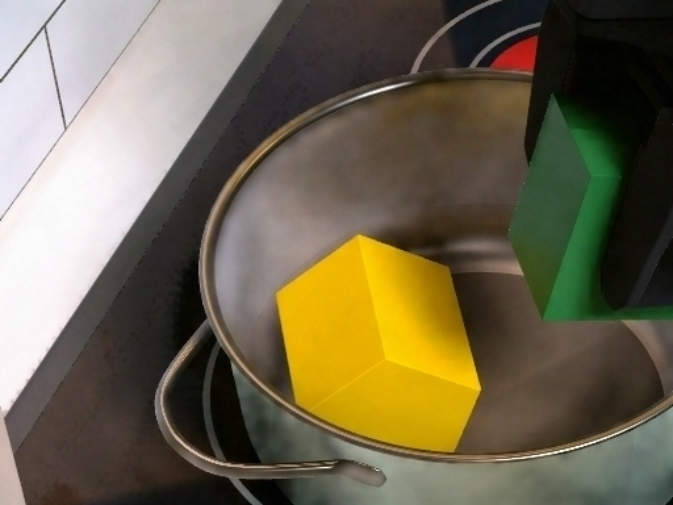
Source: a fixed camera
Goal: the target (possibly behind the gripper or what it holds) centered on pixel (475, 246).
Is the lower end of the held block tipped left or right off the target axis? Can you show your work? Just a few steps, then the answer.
Lower end at (610, 277)
10 mm back along its center line: (623, 240)
If it were straight, that would be at (611, 242)
The difference has a component of 11.8 px right
At about 4.97 px/mm, that's 11.8 / 4.97 = 2.4 mm
Its upper end leans asin(2.4 / 10) = 14° that way, so its lower end points left
Final answer: Left

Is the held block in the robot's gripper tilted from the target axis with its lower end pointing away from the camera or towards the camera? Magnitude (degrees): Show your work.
Lower end at (610, 277)
10 mm back along its center line: (623, 240)
If it were straight, that would be at (611, 242)
The difference has a component of 3.4 px away from the camera
At about 3.47 px/mm, that's 3.4 / 3.47 = 1.0 mm
Its upper end leans asin(1.0 / 10) = 6° that way, so its lower end points towards the camera
Final answer: Towards, 6 deg

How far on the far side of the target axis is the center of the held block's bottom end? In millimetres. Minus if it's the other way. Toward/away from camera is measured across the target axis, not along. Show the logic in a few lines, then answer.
Lower end at (610, 277), target at (475, 246)
Gap along the axis ≈ 11.7 mm
Pushed straight in, it lands at (608, 316)
Its miss has a component of 68.4 px towards the camera
Scale that way ≈ 3.35 px/mm
Offset = 68.4 / 3.35 = 20.4 mm
Final answer: -20.4

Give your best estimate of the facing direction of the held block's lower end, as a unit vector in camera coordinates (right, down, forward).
[-0.19, 0.75, 0.63]

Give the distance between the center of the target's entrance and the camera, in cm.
47.7 cm
